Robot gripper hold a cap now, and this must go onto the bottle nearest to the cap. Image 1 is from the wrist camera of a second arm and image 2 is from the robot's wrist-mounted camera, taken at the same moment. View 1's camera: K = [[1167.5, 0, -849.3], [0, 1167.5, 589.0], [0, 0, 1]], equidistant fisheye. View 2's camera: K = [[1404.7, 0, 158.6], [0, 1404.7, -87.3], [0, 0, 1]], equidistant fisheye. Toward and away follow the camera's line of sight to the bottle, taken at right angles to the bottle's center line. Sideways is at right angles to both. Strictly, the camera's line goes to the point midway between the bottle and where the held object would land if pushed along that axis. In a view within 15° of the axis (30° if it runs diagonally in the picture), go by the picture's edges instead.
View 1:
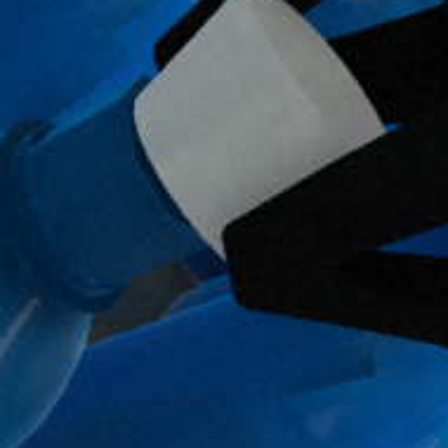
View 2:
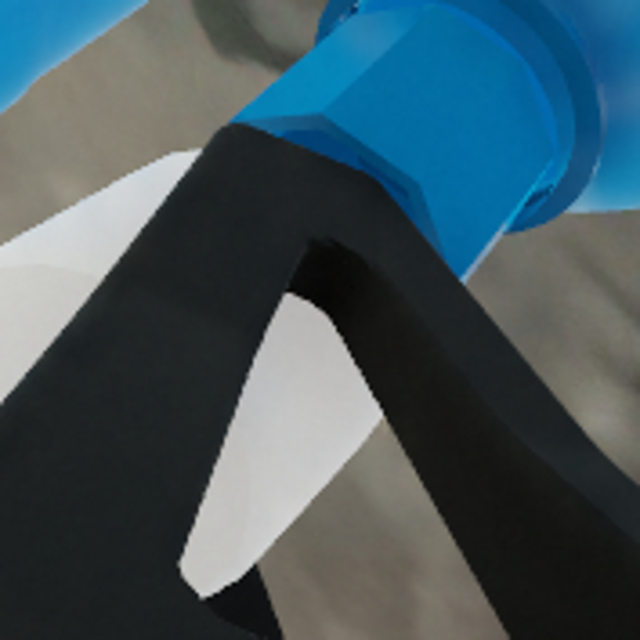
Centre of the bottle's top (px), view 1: x=177, y=158
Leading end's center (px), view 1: x=212, y=184
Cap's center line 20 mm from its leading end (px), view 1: x=306, y=96
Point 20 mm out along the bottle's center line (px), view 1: x=278, y=106
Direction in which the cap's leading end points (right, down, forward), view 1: [-0.07, 0.34, 0.94]
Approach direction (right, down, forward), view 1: [-0.05, 0.08, 1.00]
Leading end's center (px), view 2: x=235, y=317
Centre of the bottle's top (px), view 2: x=321, y=237
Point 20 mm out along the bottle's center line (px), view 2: x=184, y=376
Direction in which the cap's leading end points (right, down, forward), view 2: [0.52, -0.15, 0.84]
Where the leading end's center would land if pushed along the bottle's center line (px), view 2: x=279, y=273
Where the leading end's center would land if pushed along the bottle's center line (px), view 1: x=177, y=200
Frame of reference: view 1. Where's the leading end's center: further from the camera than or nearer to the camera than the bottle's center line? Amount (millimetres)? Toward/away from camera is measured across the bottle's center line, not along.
Nearer, 5 mm
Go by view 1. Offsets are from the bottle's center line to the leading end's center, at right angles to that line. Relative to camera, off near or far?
Near
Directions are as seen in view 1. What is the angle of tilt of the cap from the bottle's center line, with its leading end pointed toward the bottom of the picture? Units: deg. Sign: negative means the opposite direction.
14
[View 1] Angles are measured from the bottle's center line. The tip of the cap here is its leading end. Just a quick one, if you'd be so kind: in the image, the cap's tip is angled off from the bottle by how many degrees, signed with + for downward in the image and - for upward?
+14°
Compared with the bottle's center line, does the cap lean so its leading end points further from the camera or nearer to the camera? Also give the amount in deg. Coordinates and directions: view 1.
Nearer, 8°
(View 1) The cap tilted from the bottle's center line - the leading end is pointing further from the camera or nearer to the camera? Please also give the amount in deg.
Nearer, 8°
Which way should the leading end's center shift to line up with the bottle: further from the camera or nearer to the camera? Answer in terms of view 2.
Nearer
